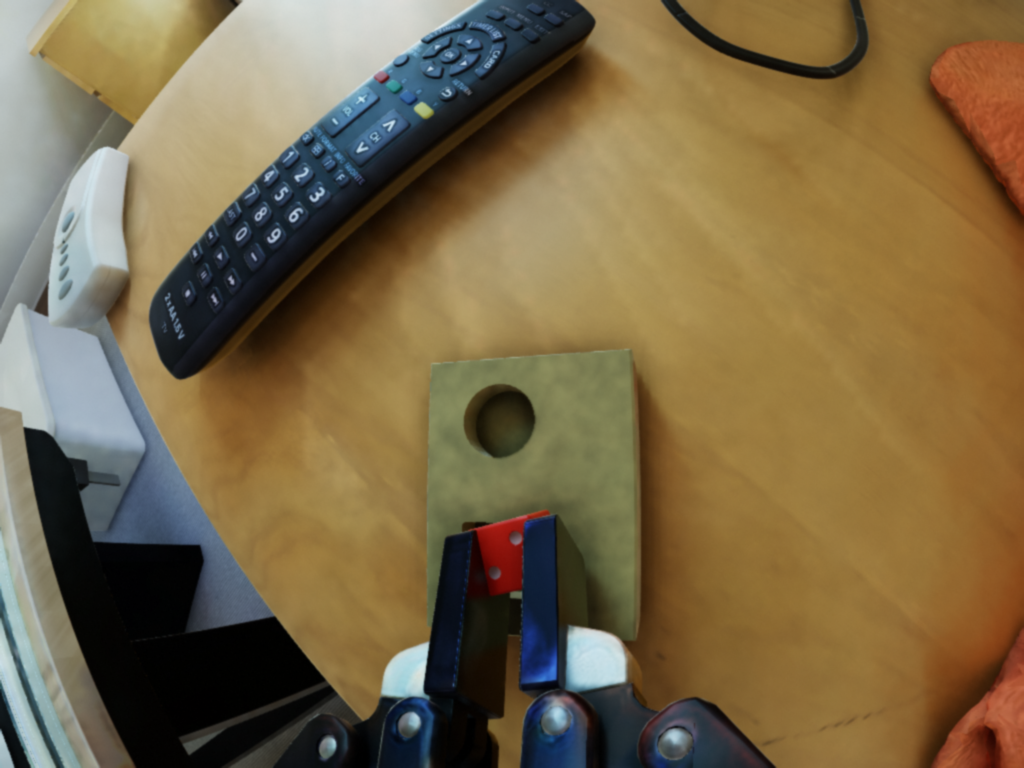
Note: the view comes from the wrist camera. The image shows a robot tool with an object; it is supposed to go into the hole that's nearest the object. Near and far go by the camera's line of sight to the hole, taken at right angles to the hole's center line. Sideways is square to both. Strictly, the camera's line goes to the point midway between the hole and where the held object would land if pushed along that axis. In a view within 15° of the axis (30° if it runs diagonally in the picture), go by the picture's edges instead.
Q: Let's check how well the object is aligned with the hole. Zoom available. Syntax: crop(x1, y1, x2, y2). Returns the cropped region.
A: crop(420, 460, 650, 690)
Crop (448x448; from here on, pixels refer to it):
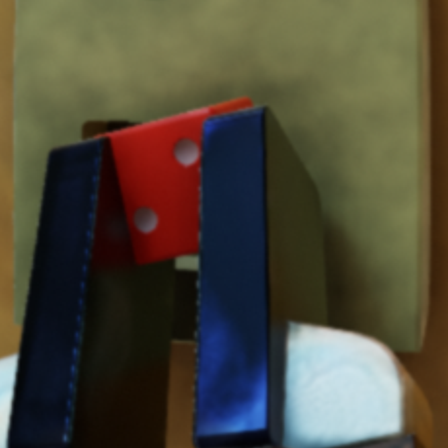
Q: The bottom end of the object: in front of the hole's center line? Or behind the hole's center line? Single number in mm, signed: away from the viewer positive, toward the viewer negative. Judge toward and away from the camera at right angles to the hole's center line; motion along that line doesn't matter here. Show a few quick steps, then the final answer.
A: Leading end at [210, 170], hole at [151, 195]
Gap along the axis ≈ 2.1 mm
Pushed straight in, it lands at [214, 168]
Its miss has a component of 69.0 px toward the viewer
Scale that way ≈ 7.53 px/mm
Offset = 69.0 / 7.53 = 9.2 mm
Answer: -9.2
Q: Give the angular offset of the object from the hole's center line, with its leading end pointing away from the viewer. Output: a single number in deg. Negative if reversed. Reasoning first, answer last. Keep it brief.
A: Leading end at [210, 170]
10 mm back along its center line: [183, 182]
If it were straight, that would be at [188, 178]
The difference has a component of 6.6 px away from the viewer
At about 8.35 px/mm, that's 6.6 / 8.35 = 0.8 mm
Its back end leans asin(0.8 / 10) = 5° that way, so its leading end points toward the viewer
Answer: -5
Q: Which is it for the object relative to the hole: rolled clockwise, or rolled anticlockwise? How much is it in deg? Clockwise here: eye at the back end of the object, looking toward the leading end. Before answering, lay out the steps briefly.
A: Across its leading end, its midline runs from [194, 110] to [226, 229]
Matched to the hole, that would run from [209, 108] to [211, 230]
So it's rolled about 15° anticlockwise
Answer: anticlockwise, 15°
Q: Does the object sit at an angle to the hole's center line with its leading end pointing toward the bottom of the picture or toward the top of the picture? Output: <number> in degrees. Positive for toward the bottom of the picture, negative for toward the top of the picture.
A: -2
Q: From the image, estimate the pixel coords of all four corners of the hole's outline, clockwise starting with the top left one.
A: [82, 120], [223, 123], [223, 271], [81, 262]
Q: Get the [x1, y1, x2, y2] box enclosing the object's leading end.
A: [138, 94, 285, 241]
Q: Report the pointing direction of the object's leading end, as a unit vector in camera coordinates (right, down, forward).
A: [0.34, 0.15, 0.93]
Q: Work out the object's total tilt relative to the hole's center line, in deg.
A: 5°
